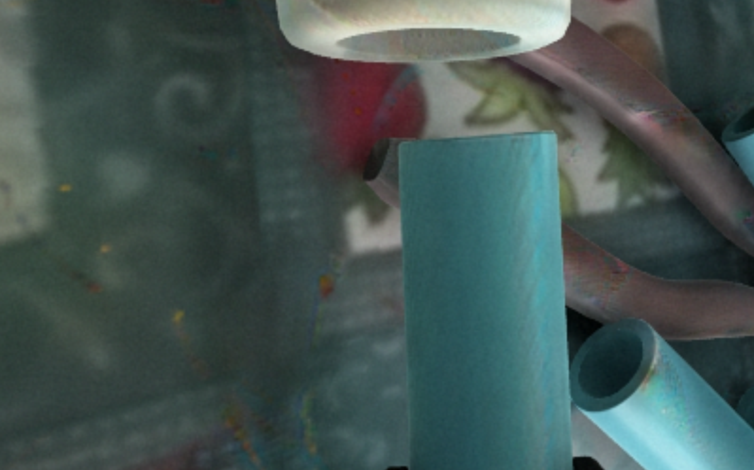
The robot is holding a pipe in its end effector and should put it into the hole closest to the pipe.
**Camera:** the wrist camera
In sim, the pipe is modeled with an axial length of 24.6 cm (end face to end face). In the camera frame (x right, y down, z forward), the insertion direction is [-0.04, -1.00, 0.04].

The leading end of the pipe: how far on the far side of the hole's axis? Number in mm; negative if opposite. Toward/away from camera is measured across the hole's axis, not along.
7.0

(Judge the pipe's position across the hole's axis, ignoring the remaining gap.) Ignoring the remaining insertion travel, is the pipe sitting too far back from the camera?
Yes.

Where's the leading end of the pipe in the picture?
(477, 133)

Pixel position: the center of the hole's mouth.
(429, 44)

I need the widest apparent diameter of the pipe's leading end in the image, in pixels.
158

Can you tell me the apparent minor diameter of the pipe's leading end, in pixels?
10

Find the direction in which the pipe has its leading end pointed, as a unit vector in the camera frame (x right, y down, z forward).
[-0.04, -1.00, 0.05]

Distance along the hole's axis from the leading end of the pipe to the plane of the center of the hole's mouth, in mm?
10.9 mm

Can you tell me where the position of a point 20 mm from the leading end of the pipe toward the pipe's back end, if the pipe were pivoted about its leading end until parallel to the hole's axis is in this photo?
(483, 284)

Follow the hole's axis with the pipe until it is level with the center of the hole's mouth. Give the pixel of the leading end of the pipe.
(473, 51)
